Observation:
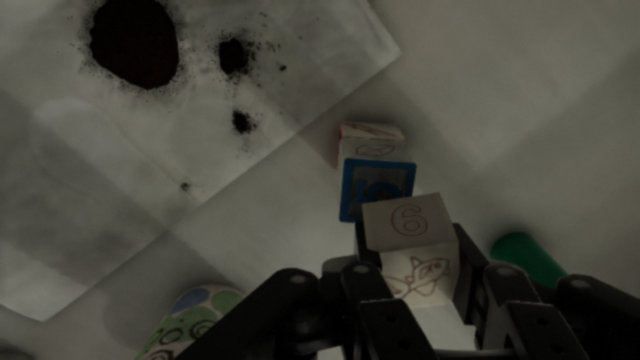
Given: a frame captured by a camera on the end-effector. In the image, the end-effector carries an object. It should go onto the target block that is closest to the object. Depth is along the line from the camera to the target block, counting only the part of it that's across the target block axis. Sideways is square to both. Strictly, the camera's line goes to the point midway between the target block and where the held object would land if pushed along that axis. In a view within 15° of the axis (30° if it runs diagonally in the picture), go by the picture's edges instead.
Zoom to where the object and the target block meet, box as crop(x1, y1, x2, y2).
crop(280, 100, 490, 310)
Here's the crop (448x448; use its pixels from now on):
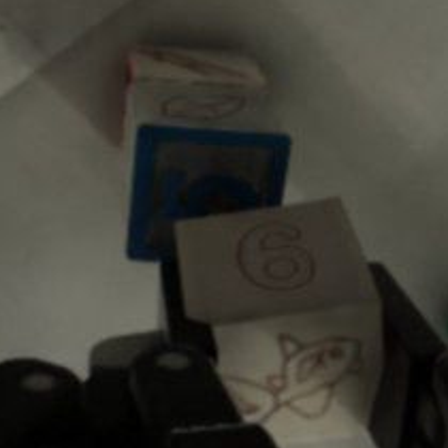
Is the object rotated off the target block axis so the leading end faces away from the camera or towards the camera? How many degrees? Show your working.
If it were straight, the object would be seen about 31° from end-on
It's seen about 39° from end-on
Its rear end leans 39 - 31 = 8° away from the camera, so its leading end points towards the camera
Answer: 8° towards
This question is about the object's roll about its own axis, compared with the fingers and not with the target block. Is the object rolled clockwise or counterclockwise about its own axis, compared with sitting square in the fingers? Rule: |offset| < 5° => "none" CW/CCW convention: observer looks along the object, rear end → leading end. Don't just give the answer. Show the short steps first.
Across its leading end, its midline runs from [184, 281] to [342, 258]
Square in the fingers, that would run from [183, 269] to [341, 271]
So it's rolled about 12° counterclockwise
Answer: Counterclockwise
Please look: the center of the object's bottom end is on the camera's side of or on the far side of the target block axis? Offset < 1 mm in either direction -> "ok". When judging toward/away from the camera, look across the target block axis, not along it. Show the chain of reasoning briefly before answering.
Leading end at [262, 270], target block at [206, 200]
Gap along the axis ≈ 9.5 mm
Pushed straight on, it lands at [253, 247]
Its miss has a component of 59.6 px away from the camera
Scale that way ≈ 4.53 px/mm
Offset = 59.6 / 4.53 = 13.2 mm
Answer: Far side
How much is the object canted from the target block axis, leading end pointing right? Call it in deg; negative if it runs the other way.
4
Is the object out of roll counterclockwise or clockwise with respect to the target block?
Counterclockwise
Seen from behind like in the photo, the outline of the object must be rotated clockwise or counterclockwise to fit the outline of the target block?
clockwise
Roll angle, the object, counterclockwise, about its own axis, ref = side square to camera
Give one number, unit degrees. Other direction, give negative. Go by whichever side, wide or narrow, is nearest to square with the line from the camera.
-6
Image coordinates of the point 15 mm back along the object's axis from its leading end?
[275, 323]
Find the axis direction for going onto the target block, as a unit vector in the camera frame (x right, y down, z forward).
[0.00, -0.38, 0.92]
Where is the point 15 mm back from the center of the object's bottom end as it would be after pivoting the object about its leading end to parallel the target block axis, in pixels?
[278, 311]
